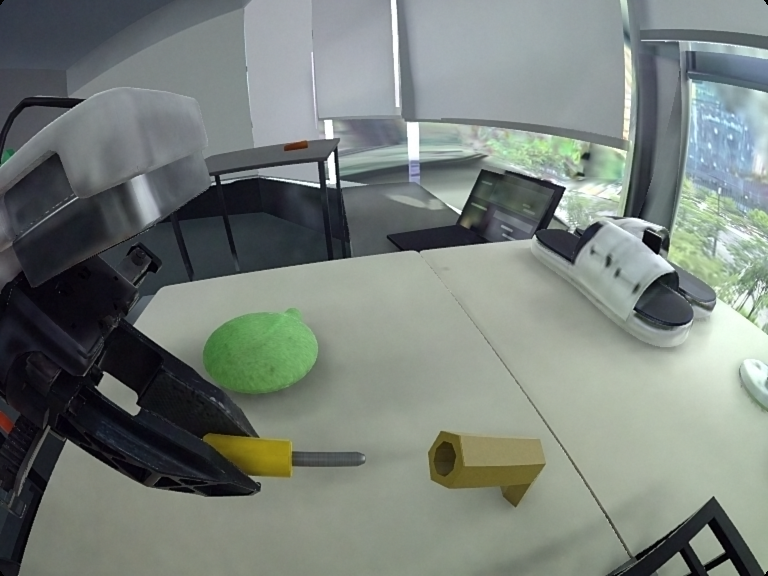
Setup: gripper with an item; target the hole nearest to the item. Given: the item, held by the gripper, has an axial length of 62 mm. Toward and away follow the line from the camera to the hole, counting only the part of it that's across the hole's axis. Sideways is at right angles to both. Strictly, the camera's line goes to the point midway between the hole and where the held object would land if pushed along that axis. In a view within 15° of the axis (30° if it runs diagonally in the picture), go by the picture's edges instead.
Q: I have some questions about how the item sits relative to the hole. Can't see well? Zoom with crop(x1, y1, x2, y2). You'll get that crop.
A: crop(190, 206, 560, 576)
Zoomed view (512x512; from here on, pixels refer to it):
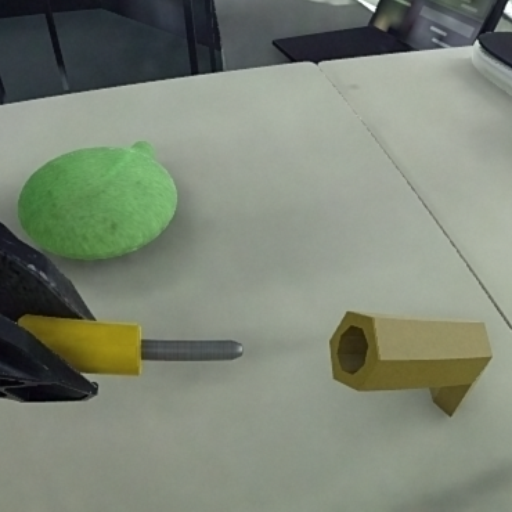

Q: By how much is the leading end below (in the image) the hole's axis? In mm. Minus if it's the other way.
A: 2.6

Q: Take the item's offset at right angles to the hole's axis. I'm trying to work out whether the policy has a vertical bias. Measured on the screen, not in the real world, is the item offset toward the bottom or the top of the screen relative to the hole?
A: Bottom

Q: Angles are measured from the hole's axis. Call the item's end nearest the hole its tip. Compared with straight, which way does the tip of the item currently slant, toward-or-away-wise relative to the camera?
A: Toward the camera

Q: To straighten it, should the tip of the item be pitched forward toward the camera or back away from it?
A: The tip should be pitched back away from the camera.

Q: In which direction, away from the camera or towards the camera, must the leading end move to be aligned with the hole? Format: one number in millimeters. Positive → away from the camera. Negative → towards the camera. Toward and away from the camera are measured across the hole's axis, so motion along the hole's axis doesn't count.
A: -3.7

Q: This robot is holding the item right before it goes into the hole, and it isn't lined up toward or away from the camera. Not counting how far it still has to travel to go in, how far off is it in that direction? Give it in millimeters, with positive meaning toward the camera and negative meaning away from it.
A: -3.7 mm

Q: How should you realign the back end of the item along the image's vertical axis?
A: Tilt it up

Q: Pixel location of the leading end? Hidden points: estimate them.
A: (242, 349)

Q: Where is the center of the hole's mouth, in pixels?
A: (351, 349)

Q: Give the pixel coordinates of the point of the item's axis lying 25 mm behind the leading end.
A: (151, 350)

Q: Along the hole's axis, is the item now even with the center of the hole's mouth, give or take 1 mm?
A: no

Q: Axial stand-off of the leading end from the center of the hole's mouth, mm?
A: 34.9 mm

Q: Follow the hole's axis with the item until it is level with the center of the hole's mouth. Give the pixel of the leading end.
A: (344, 357)

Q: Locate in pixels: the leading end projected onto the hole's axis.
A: (248, 341)
